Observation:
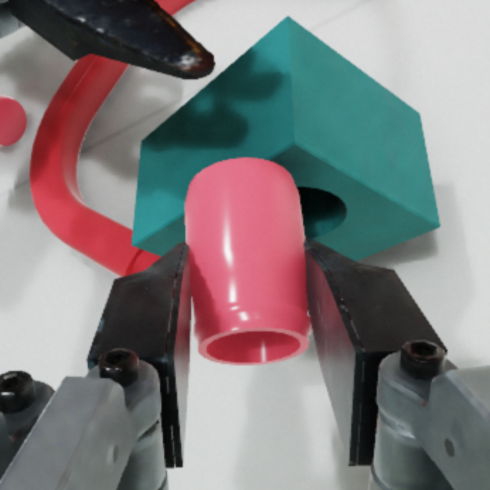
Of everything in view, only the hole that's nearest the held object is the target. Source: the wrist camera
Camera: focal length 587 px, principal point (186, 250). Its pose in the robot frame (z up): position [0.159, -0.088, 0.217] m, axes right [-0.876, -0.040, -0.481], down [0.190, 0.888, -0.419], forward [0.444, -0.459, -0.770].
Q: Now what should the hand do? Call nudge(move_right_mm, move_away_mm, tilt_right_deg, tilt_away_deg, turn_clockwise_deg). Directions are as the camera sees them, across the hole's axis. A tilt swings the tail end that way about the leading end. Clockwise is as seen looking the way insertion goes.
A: nudge(13.2, 18.4, -4, 1, 0)

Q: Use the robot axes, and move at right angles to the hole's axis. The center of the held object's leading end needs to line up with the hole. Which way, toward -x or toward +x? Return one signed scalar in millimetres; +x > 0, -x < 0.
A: -5.8

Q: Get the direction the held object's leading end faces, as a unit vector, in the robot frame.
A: [0.07, -1.00, 0.00]

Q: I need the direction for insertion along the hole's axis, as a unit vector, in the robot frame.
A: [0.00, -1.00, 0.00]

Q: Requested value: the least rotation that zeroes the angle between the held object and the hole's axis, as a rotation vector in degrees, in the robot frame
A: [0, 0, -4]

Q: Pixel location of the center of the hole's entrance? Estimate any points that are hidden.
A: (292, 216)

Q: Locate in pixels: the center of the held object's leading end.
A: (240, 185)

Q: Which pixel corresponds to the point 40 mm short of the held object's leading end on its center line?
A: (252, 339)

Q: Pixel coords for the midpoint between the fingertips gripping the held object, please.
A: (244, 250)

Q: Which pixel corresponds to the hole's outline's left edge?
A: (239, 217)

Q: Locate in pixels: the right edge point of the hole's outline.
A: (347, 214)

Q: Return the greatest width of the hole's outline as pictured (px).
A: 108 px

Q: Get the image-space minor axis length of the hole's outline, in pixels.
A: 54 px

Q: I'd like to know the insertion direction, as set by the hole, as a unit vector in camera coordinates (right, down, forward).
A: [0.04, -0.89, 0.46]

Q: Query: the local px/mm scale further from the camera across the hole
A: 1.9

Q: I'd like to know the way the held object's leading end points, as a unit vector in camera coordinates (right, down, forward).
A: [-0.02, -0.87, 0.48]

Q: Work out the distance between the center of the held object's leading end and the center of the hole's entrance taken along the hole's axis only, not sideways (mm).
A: 1.7 mm

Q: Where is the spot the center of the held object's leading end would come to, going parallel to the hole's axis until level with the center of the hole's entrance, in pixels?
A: (240, 179)
